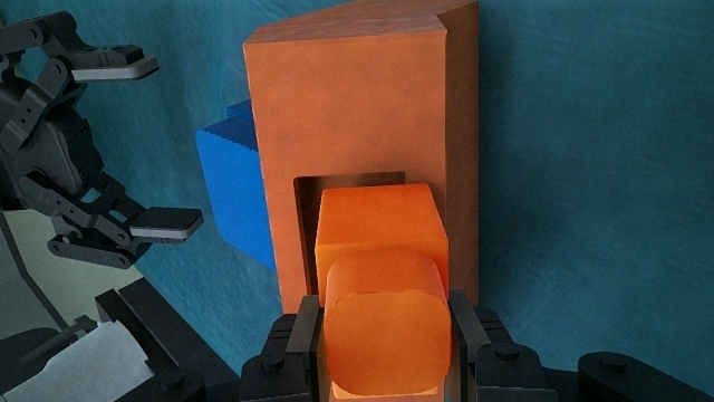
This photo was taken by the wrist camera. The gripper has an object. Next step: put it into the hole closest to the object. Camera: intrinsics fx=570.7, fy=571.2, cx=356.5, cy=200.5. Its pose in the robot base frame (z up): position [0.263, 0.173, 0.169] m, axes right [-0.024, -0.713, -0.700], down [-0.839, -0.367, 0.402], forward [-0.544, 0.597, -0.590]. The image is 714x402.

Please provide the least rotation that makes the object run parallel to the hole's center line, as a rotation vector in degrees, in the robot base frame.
[-1, -3, -3]
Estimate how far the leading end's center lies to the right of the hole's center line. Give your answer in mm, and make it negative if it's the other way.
7.4
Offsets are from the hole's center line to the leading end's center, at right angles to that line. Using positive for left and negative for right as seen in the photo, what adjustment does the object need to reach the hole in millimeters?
+7.4 mm
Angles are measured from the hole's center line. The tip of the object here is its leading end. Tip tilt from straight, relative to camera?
4° away from the camera.
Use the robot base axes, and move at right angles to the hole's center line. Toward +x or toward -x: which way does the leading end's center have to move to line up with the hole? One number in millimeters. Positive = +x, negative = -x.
1.9
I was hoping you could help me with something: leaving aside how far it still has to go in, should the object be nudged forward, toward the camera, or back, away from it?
forward
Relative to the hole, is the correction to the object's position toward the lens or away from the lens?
Toward the lens
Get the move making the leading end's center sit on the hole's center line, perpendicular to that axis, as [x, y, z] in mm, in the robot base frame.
[1.9, 5.4, 5.0]
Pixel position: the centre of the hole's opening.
(356, 266)
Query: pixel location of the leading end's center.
(379, 278)
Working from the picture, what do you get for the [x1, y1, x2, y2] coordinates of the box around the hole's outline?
[292, 170, 412, 347]
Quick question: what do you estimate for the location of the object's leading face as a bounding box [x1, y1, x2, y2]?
[321, 182, 430, 362]
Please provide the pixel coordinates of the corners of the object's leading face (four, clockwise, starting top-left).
(321, 188), (428, 182), (430, 357), (336, 362)
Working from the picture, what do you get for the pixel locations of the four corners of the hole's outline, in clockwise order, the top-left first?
(292, 177), (407, 170), (412, 343), (314, 347)
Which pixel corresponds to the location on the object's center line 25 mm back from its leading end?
(383, 323)
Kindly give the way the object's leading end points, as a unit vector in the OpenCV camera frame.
[-0.01, -0.38, 0.93]
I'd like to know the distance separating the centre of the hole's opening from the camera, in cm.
18.8 cm
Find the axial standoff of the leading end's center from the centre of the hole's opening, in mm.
4.4
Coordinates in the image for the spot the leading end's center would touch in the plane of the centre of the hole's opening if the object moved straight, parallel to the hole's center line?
(379, 271)
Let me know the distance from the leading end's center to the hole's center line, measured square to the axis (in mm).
7.6
